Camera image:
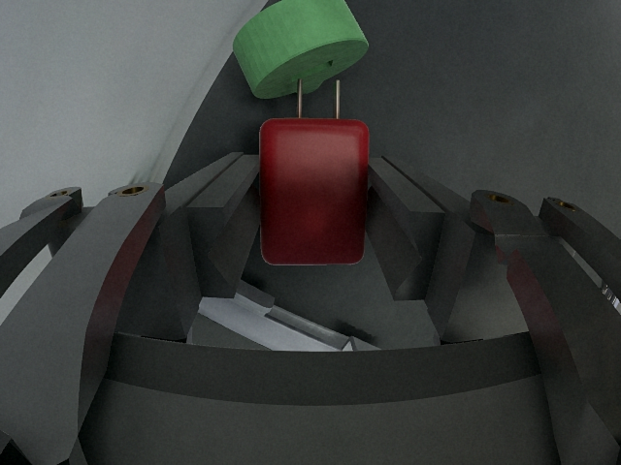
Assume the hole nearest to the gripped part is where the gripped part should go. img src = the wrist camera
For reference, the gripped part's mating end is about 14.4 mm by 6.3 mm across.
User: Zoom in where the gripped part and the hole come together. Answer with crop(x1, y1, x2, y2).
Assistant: crop(230, 20, 460, 250)
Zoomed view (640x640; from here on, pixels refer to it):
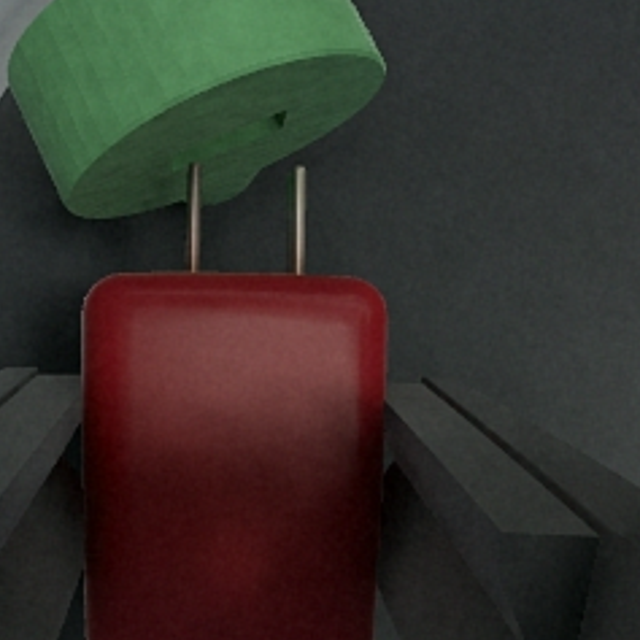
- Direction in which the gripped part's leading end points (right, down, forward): [0.01, -0.97, -0.26]
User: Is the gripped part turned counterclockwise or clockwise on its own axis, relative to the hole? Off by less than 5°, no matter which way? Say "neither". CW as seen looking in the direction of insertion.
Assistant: neither
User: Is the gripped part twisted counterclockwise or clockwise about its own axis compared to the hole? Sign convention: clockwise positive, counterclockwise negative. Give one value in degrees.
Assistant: 1
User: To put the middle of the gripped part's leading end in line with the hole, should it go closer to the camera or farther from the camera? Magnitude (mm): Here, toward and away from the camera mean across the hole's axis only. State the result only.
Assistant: 2 mm farther
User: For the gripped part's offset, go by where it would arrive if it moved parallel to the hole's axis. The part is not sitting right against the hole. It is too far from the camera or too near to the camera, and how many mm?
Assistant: Too near to the camera, by 2 mm.
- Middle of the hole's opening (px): (228, 141)
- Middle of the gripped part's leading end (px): (245, 168)
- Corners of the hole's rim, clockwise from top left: (170, 155), (287, 109), (281, 129), (172, 172)
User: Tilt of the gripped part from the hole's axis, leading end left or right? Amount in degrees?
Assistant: 25° right
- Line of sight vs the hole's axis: 74°
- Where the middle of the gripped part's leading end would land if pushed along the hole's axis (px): (229, 135)
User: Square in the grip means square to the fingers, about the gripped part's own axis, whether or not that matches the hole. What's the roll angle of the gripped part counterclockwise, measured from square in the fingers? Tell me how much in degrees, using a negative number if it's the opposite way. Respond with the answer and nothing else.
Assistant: -3
